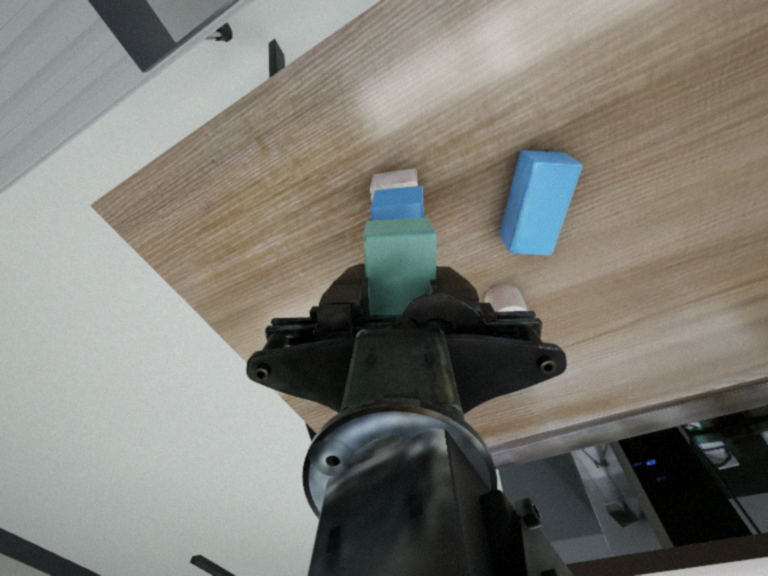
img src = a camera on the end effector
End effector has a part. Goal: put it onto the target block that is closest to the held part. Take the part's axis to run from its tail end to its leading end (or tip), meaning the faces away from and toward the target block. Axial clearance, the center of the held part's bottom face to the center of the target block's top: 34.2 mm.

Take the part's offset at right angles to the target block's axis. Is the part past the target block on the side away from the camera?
No

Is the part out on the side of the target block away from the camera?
No

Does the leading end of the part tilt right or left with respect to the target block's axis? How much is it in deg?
left, 1°

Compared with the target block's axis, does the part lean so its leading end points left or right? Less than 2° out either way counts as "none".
none

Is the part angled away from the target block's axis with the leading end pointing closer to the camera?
no

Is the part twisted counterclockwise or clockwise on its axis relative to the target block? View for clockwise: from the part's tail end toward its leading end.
clockwise

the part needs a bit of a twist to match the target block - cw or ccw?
ccw
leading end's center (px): (399, 279)
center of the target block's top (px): (400, 254)
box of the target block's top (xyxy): [369, 202, 427, 299]
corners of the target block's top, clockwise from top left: (369, 206), (423, 202), (427, 296), (381, 299)
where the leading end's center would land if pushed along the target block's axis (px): (400, 248)
